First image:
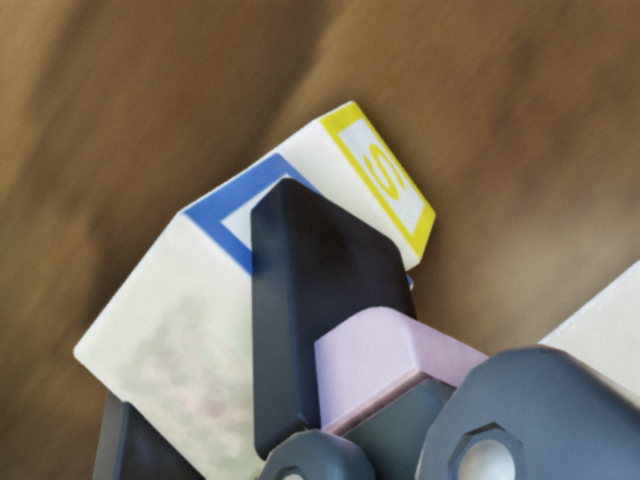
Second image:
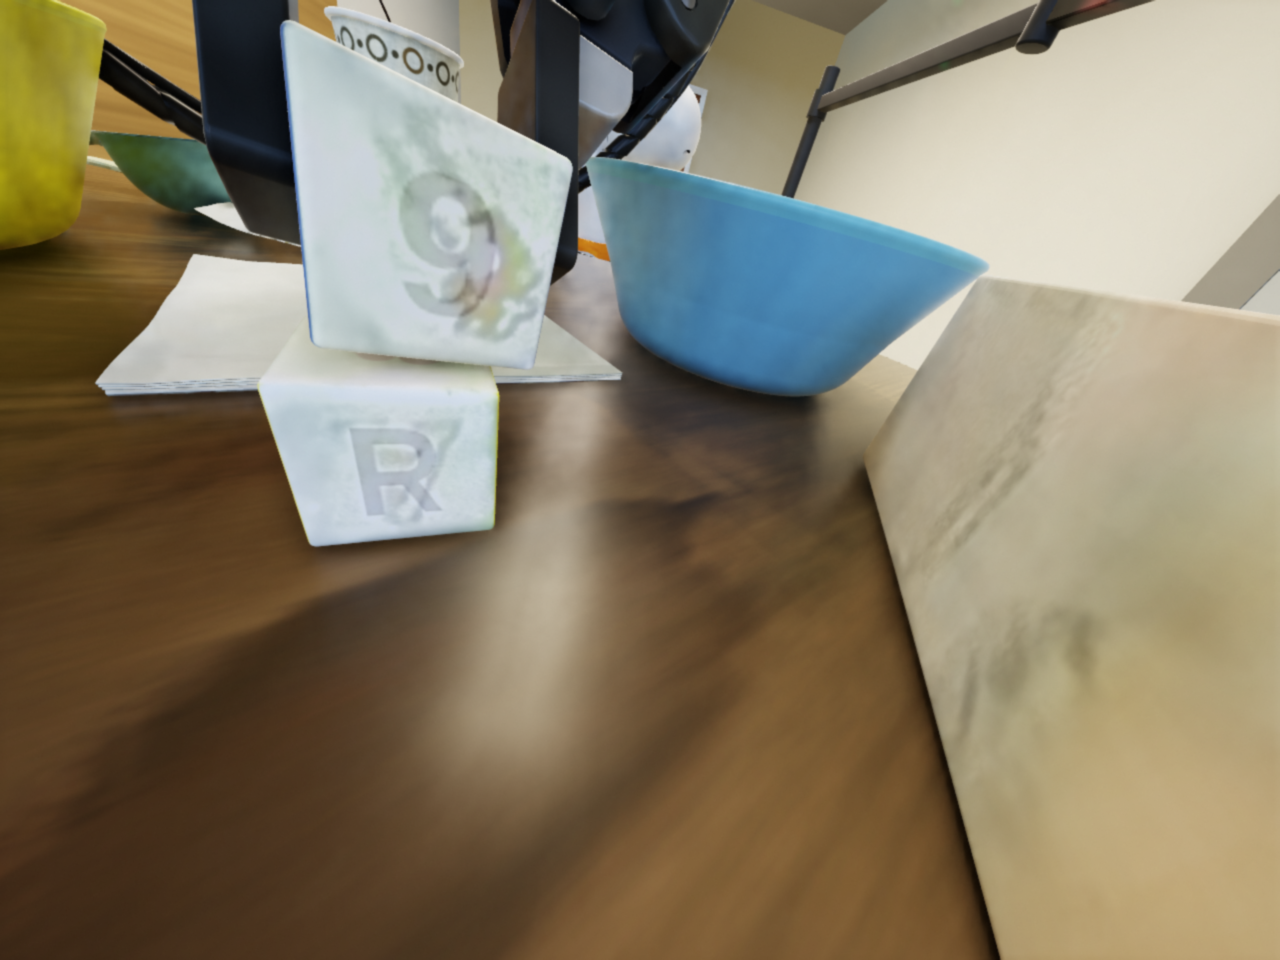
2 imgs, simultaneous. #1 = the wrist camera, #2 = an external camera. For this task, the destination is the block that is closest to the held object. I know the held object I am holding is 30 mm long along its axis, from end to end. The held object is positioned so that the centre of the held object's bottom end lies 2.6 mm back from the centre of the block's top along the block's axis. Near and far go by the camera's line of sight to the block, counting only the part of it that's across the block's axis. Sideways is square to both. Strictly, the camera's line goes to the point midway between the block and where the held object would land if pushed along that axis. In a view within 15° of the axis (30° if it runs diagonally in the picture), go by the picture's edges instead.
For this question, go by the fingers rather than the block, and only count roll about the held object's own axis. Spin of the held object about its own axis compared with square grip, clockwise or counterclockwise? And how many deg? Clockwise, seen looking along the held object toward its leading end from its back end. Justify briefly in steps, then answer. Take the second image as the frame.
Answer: Across its leading end, its midline runs from (307,311) to (506,341)
Square in the fingers, that would run from (307,309) to (507,343)
So it's rolled about 4° counterclockwise
Answer: 4 degrees counterclockwise

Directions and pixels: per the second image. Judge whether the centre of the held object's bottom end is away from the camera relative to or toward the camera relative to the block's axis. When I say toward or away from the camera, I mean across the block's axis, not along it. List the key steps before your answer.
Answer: The second image: leading end at (420,328), block at (395,349)
The first image: leading end at (291,274), block at (299,238)
Let g be the gap along the axis, d the offset away from the second image's camera, and s the offset to the right in the second image
s ≈ 4.2 mm
In the second image it looks 3.7 mm out along the axis: 0.93 g + 0.35 d - 0.01 s = 3.7
In the first image it looks 3.1 mm across the axis (right is positive): 0.99 d - 0.12 s = 3.1
Solving: g = 2.7 mm, d = 3.6 mm
Answer: away

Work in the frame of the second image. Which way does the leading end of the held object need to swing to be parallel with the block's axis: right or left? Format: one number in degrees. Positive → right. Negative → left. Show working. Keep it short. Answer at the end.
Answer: Leading end at (420,328)
30 mm back along its center line: (430,106)
If it were straight, that would be at (397,93)
The difference has a component of 34.8 px right
At about 9.09 px/mm, that's 34.8 / 9.09 = 3.8 mm
Its back end leans asin(3.8 / 30) = 7° that way, so its leading end points left
Answer: 7

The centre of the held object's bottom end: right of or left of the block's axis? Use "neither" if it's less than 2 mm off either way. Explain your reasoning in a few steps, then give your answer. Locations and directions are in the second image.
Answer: Leading end at (420,328), block at (395,349)
Gap along the axis ≈ 2.6 mm
Pushed straight on, it lands at (422,343)
Its miss has a component of 28.1 px right
Scale that way ≈ 6.75 px/mm
Offset = 28.1 / 6.75 = 4.2 mm
Answer: right

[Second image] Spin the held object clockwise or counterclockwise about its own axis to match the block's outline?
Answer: clockwise

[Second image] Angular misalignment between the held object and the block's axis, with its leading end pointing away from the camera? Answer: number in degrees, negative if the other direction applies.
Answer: -1
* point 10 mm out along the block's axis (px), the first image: (282,256)
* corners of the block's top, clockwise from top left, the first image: (183,215), (314,113), (422,262), (285,349)
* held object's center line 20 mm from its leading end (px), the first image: (239,331)
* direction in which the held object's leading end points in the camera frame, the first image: [0.32, -0.36, 0.88]
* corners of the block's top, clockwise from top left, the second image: (301,312), (481,329), (500,392), (248,384)
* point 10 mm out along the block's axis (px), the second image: (386,284)
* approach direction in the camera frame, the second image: [-0.22, 0.80, 0.56]
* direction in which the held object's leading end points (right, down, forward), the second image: [-0.32, 0.81, 0.49]
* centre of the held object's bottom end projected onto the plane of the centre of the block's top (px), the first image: (295,268)
